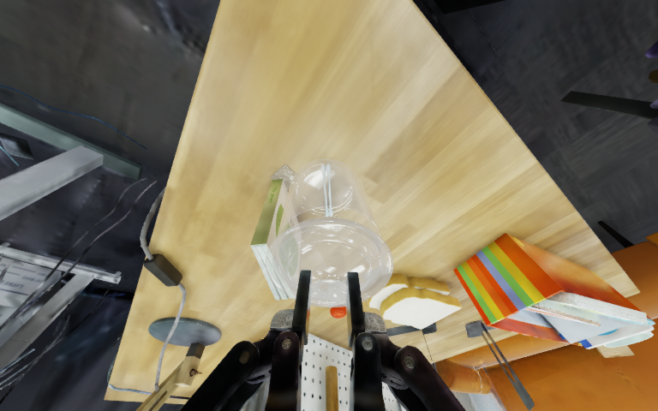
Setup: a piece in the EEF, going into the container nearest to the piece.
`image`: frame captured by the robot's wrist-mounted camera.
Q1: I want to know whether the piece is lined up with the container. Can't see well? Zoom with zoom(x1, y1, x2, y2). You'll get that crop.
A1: zoom(210, 140, 440, 370)
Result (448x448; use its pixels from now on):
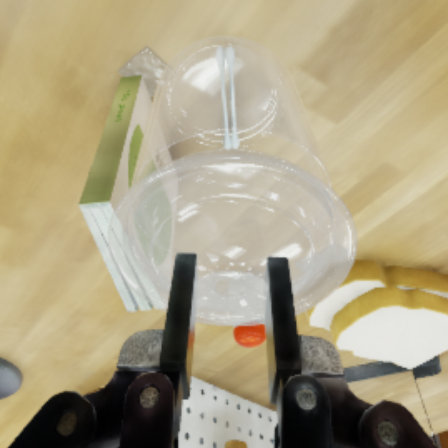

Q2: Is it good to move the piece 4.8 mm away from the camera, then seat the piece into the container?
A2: No. Swing the piece's rear end 3 degrees right and 6 degrees away from the camera, pivoting on its leading end. Then make that move, and guide it straight in.

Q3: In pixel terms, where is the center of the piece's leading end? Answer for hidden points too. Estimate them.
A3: [232, 232]

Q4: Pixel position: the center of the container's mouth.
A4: [232, 206]

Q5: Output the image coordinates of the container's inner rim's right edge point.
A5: [329, 201]

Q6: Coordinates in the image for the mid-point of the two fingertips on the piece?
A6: [231, 273]

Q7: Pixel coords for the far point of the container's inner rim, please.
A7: [235, 263]

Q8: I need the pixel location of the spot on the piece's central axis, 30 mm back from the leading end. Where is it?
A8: [230, 299]

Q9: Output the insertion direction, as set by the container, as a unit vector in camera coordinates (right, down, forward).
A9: [-0.04, -0.62, 0.79]

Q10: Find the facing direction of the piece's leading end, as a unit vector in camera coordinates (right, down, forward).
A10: [0.02, -0.54, 0.84]

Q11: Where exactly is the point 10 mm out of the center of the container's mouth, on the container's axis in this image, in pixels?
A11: [233, 225]

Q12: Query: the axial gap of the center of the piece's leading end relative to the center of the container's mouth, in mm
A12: 17.0 mm

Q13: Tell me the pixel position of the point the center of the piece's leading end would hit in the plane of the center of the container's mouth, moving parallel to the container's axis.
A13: [230, 199]

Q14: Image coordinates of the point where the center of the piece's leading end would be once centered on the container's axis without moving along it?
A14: [233, 239]
